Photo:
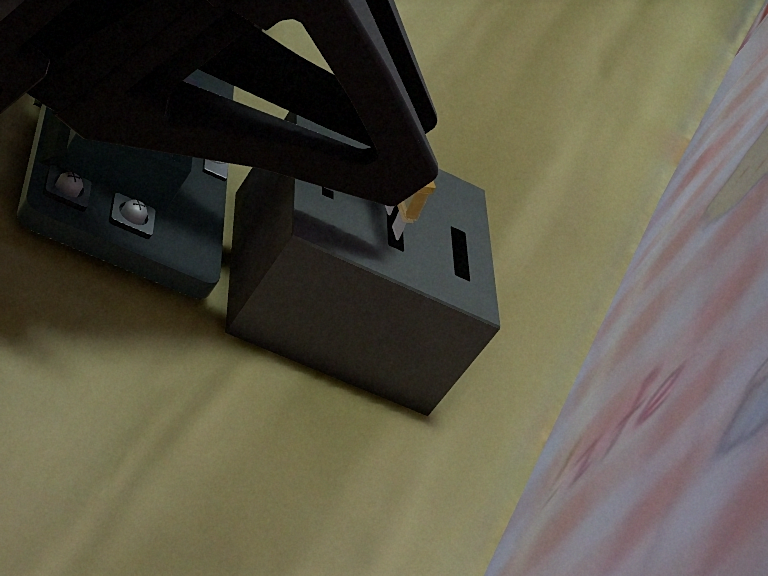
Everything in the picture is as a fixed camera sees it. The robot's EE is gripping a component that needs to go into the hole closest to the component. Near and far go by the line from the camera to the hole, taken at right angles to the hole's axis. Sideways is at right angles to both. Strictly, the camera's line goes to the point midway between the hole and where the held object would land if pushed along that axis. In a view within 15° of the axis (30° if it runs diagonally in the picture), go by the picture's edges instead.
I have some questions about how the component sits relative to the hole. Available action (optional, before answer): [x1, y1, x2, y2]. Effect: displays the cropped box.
[340, 170, 450, 280]
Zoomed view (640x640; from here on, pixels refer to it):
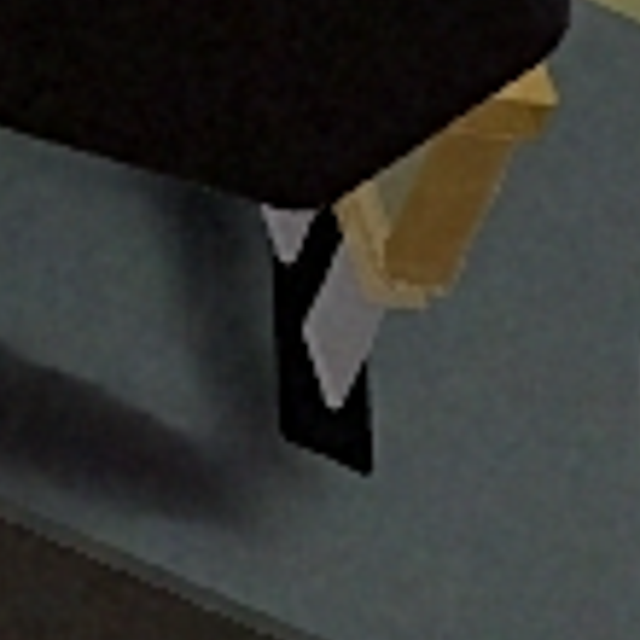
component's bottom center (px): (297, 297)
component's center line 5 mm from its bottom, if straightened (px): (361, 210)

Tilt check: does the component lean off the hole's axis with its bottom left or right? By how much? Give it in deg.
right, 10 degrees

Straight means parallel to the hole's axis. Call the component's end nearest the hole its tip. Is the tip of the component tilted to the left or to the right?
The tip is tilted to the right.
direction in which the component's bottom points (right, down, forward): [-0.34, 0.73, 0.59]
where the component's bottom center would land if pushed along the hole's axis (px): (276, 325)

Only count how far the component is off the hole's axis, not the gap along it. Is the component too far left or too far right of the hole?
left

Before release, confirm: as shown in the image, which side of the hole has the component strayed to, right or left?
Left
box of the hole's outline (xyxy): [268, 151, 374, 479]

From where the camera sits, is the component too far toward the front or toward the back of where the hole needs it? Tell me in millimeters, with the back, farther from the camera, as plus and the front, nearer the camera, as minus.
-2.9 mm

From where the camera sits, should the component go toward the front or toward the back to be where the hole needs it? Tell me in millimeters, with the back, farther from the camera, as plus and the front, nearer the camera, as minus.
+2.9 mm
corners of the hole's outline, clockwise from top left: (268, 151), (359, 193), (374, 479), (279, 436)
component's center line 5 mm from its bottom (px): (340, 202)

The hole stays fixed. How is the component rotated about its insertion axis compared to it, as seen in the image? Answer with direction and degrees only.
counterclockwise 11 degrees

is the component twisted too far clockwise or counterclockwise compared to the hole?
counterclockwise
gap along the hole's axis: 1.7 mm
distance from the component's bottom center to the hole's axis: 3.1 mm
